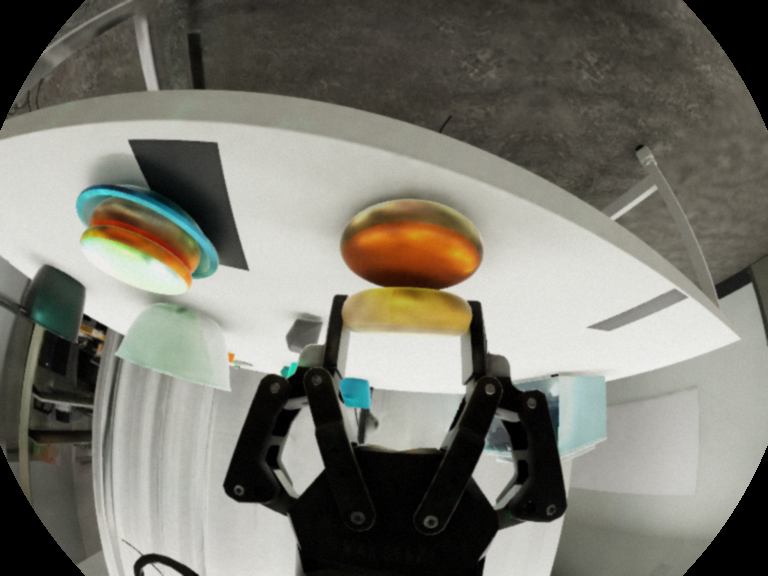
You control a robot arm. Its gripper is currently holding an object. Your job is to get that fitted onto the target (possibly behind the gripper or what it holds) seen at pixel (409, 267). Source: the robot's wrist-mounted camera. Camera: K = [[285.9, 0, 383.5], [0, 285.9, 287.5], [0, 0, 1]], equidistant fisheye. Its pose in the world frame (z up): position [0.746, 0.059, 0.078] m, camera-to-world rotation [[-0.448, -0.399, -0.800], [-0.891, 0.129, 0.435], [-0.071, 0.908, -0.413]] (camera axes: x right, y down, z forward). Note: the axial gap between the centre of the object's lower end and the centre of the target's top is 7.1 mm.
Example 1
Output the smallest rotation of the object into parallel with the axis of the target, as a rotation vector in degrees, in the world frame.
[5, 11, 0]
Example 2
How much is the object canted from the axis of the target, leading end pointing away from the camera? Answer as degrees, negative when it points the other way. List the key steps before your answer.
Leading end at (409, 297)
10 mm back along its center line: (408, 317)
If it were straight, that would be at (408, 316)
The difference has a component of 1.4 px farther from the camera
At about 0.67 px/mm, that's 1.4 / 0.67 = 2.1 mm
Its back end leans asin(2.1 / 10) = 12° that way, so its leading end points closer to the camera
Final answer: -12
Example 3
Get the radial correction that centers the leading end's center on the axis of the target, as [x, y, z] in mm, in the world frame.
[15.7, -6.4, 0.0]
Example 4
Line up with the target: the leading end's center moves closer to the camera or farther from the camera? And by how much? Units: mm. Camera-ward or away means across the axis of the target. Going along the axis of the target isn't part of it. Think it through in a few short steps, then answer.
Leading end at (409, 297), target at (409, 267)
Gap along the axis ≈ 7.1 mm
Pushed straight on, it lands at (409, 284)
Its miss has a component of 16.2 px farther from the camera
Scale that way ≈ 0.95 px/mm
Offset = 16.2 / 0.95 = 17.1 mm
Final answer: closer, 17.1 mm
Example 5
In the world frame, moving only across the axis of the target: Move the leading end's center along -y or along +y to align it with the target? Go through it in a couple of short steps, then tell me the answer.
Move right ≈ -0.2 mm, along [-0.39, -0.92, 0.00]
Move farther from the camera ≈ -17.0 mm, along [-0.92, 0.39, 0.00]
y: -0.2 × -0.92 + -17.0 × 0.39 = -6.4 mm
Final answer: -y
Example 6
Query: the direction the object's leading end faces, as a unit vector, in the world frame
[0.19, -0.08, -0.98]
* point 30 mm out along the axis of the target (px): (407, 332)
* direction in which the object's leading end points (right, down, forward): [0.06, -0.98, 0.21]
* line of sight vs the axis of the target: 61°
